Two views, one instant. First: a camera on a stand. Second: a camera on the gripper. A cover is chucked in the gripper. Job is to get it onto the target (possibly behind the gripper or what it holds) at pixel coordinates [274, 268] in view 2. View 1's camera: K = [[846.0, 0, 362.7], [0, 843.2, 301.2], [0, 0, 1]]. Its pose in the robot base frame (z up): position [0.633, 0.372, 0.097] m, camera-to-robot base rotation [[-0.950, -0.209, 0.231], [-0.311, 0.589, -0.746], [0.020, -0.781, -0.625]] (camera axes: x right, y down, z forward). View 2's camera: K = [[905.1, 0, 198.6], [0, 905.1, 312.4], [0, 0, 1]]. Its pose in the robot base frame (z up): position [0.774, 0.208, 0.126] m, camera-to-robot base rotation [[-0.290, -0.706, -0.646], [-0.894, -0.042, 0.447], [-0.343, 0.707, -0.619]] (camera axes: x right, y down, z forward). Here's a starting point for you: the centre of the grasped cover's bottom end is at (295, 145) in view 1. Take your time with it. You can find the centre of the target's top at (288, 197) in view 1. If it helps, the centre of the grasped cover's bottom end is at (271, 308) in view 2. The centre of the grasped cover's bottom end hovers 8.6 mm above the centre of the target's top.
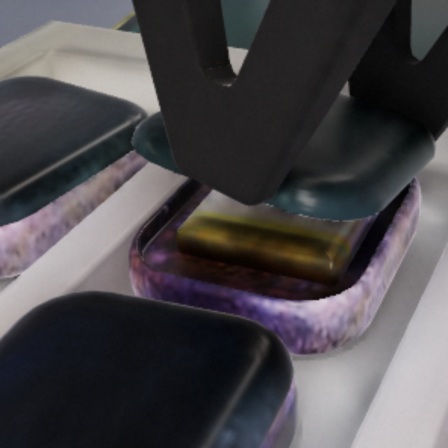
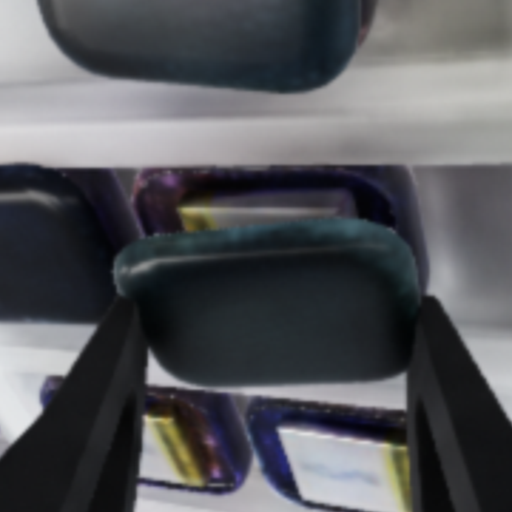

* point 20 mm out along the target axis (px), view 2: (236, 358)
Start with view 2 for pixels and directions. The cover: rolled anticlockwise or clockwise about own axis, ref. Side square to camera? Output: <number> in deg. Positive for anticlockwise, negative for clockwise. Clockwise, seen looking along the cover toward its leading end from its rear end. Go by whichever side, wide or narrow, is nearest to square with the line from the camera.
16
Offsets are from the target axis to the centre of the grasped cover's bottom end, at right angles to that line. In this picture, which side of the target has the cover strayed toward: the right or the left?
It has strayed toward the right.
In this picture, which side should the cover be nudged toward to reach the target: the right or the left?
It should be nudged toward the left.
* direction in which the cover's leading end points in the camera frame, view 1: [-0.20, 0.84, 0.50]
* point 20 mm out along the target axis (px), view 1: (284, 80)
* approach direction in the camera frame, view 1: [-0.02, 0.78, 0.62]
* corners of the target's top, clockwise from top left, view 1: (249, 143), (393, 169), (336, 263), (170, 228)
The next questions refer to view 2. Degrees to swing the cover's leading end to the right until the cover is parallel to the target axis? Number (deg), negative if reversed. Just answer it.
13
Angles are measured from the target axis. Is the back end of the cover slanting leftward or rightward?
It slants rightward.
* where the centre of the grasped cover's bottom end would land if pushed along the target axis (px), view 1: (297, 192)
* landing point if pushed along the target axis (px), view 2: (286, 272)
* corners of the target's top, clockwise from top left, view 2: (172, 206), (344, 204), (374, 329), (217, 321)
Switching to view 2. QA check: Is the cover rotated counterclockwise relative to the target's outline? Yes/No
No
